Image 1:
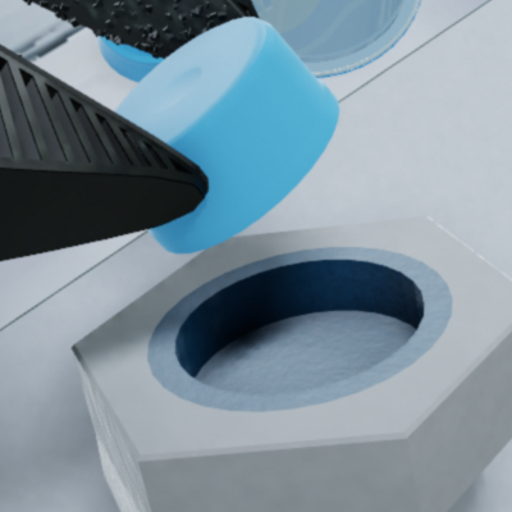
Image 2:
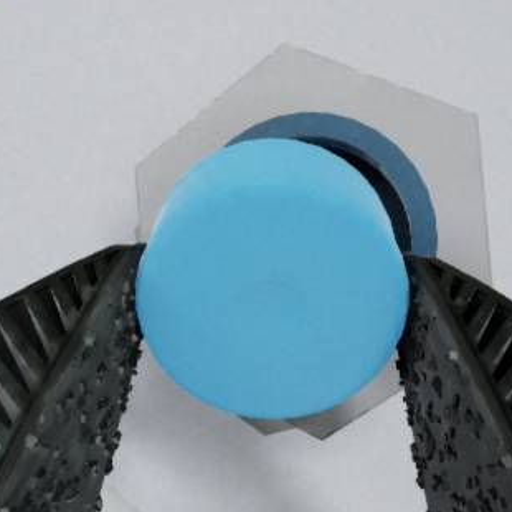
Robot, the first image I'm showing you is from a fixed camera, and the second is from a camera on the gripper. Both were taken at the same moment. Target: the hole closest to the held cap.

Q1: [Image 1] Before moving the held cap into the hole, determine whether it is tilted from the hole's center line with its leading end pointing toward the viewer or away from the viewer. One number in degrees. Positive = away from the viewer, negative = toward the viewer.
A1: 2
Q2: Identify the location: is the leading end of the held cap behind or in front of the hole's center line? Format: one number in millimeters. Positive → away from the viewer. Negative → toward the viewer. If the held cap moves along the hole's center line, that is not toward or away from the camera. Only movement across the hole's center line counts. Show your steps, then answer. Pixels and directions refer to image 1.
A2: Leading end at (246, 168), hole at (299, 321)
Gap along the axis ≈ 26.4 mm
Pushed straight in, it lands at (280, 322)
Its miss has a component of 3.6 px away from the viewer
Scale that way ≈ 3.22 px/mm
Offset = 3.6 / 3.22 = 1.1 mm
Answer: 1.1
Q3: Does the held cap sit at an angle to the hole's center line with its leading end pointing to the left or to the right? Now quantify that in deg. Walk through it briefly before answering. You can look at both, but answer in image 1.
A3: Leading end at (246, 168)
10 mm back along its center line: (204, 120)
If it were straight, that would be at (233, 106)
The difference has a component of 31.6 px to the left
At about 6.99 px/mm, that's 31.6 / 6.99 = 4.5 mm
Its tail end leans asin(4.5 / 10) = 27° that way, so its leading end points to the right
Answer: right, 27°
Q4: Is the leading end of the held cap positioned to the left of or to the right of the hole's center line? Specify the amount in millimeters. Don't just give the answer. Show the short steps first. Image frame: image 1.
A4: Leading end at (246, 168), hole at (299, 321)
Gap along the axis ≈ 26.4 mm
Pushed straight in, it lands at (280, 322)
Its miss has a component of 18.7 px to the left
Scale that way ≈ 6.53 px/mm
Offset = 18.7 / 6.53 = 2.9 mm
Answer: left, 2.9 mm
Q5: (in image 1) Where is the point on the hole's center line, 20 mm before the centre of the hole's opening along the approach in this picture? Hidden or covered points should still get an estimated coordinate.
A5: (274, 206)
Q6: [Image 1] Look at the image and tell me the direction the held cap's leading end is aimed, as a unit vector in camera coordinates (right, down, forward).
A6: [0.58, 0.69, 0.43]
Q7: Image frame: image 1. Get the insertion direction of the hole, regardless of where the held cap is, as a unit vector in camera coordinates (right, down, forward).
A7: [0.16, 0.90, 0.41]
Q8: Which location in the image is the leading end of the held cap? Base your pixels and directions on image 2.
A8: (271, 258)
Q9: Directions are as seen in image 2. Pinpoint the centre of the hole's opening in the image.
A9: (302, 242)
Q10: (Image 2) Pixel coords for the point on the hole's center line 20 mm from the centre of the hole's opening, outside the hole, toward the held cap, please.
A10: (281, 238)
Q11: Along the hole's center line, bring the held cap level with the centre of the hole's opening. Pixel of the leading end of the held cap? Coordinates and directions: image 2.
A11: (302, 259)
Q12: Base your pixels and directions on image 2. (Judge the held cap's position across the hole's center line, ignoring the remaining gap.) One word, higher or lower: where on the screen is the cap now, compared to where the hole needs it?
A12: lower
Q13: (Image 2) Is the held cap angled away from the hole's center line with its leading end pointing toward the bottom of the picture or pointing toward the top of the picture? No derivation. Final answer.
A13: up
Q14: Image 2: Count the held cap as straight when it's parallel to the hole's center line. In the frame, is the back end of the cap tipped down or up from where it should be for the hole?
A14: down
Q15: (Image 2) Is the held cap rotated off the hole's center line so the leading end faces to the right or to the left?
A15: left
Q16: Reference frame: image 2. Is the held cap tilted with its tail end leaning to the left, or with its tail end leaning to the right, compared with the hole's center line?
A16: right
